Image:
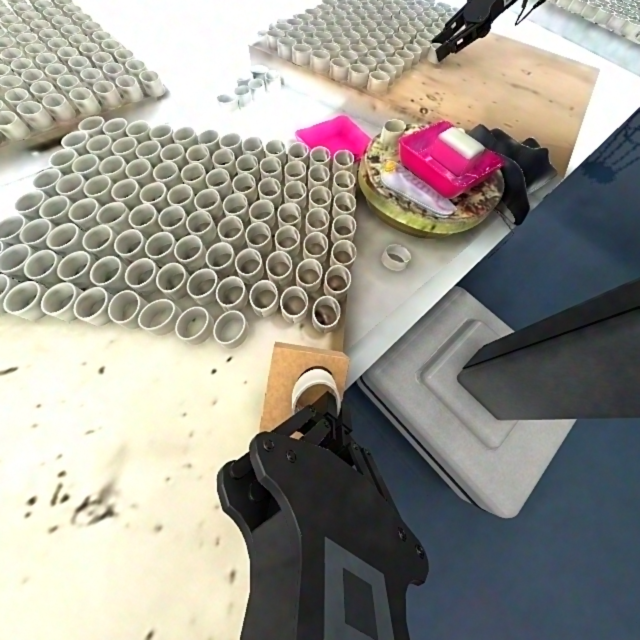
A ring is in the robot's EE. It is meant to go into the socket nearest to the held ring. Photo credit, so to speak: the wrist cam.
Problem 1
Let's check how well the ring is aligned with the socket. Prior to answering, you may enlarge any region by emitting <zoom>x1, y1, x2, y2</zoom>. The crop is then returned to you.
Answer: <zoom>260, 350, 360, 450</zoom>
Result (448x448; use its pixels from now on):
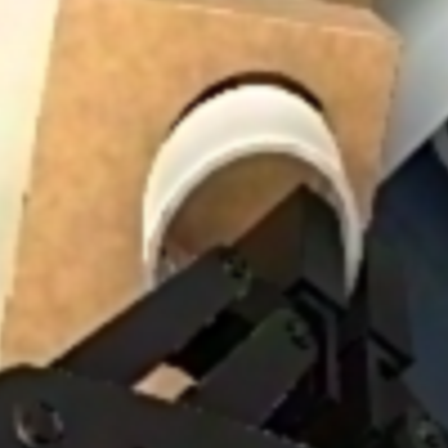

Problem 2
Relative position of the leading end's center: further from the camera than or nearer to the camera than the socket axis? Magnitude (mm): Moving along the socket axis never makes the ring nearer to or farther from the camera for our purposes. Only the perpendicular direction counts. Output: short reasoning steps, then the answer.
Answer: Leading end at [242, 196], socket at [246, 182]
Gap along the axis ≈ 12.4 mm
Pushed straight in, it lands at [233, 168]
Its miss has a component of 17.1 px nearer to the camera
Scale that way ≈ 6.26 px/mm
Offset = 17.1 / 6.26 = 2.7 mm
So: nearer, 2.7 mm

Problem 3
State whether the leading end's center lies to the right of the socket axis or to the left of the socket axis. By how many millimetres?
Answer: left, 1.2 mm
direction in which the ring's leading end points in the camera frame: [-0.10, -0.20, 0.97]
